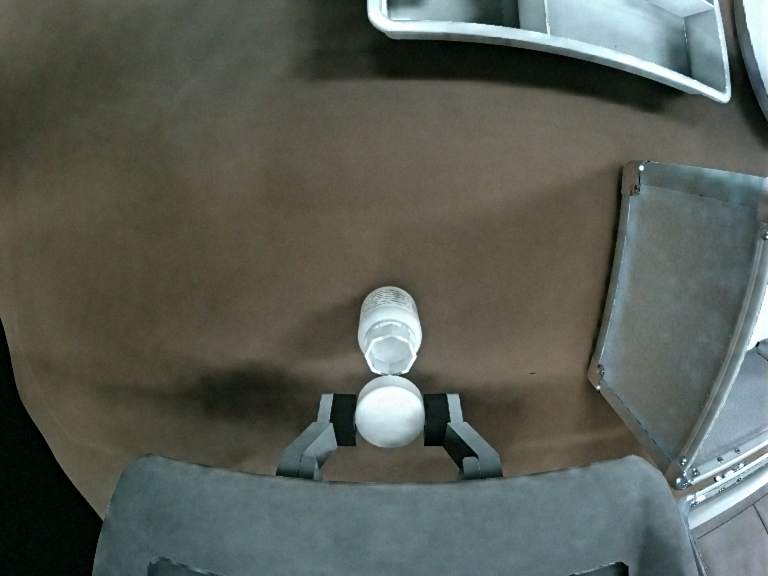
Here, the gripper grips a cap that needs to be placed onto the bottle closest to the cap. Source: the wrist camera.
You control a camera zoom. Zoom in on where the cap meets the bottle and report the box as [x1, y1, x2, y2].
[310, 250, 490, 430]
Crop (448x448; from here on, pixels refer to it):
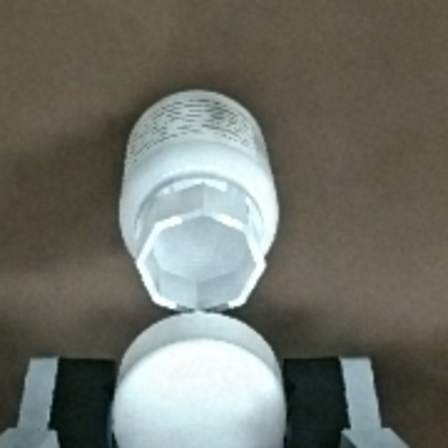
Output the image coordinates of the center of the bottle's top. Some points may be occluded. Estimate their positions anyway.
x=200, y=264
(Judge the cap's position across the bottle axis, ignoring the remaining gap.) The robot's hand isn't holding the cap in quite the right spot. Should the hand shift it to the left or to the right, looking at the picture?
It should shift it to the right.
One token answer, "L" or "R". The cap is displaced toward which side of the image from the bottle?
L
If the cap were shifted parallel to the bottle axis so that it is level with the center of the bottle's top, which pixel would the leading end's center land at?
x=197, y=332
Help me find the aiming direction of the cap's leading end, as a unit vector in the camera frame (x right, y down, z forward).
[0.01, -0.11, 0.99]
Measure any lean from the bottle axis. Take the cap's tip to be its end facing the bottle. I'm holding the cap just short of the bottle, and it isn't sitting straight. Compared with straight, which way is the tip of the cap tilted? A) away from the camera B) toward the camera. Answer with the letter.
A
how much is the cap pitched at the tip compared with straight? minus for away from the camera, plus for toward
-14°
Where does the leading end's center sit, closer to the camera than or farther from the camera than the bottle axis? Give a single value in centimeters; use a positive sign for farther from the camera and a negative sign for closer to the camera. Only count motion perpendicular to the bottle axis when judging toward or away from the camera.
1.57
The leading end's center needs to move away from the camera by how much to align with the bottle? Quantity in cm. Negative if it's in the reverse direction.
-1.57
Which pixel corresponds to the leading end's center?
x=199, y=386
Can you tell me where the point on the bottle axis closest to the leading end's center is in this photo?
x=202, y=315
